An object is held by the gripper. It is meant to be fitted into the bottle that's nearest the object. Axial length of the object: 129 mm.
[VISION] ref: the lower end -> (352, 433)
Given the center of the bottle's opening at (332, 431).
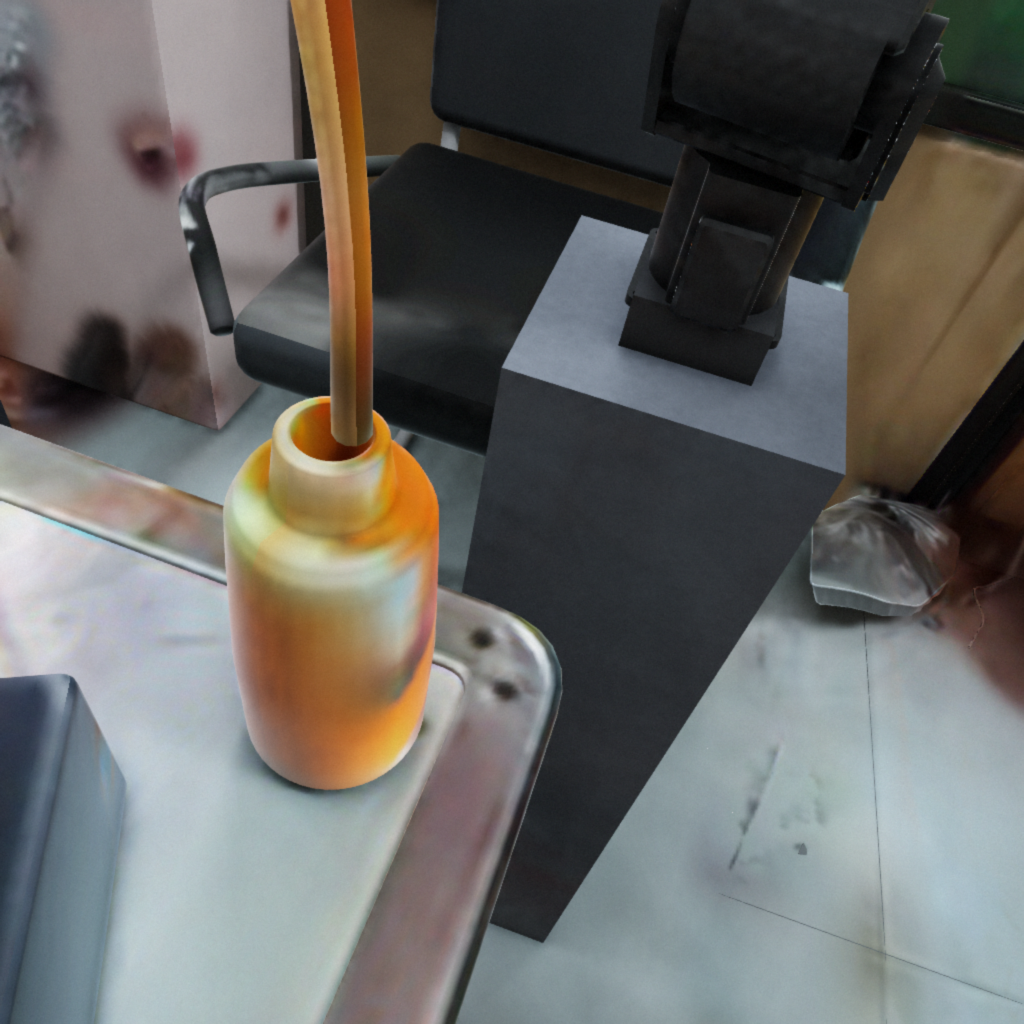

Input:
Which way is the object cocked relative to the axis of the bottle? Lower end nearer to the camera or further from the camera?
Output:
Further

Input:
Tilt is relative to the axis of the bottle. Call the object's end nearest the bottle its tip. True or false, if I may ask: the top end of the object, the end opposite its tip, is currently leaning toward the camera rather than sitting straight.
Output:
True

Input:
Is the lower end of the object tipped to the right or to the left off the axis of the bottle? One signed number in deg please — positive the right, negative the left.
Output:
4

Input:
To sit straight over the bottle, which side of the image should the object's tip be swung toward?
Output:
Left

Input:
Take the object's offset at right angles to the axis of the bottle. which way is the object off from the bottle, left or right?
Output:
right

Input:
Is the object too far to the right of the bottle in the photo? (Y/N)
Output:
Y

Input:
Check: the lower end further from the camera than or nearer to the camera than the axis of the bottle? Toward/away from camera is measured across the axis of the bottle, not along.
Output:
Nearer

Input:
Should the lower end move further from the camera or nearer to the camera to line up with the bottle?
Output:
Further

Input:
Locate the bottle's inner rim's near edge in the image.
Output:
(332, 461)

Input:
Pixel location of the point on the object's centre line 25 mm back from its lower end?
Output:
(341, 316)

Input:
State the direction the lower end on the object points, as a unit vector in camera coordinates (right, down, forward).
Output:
[-0.09, 0.59, 0.81]

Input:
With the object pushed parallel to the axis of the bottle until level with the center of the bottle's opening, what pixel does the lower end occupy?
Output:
(352, 454)
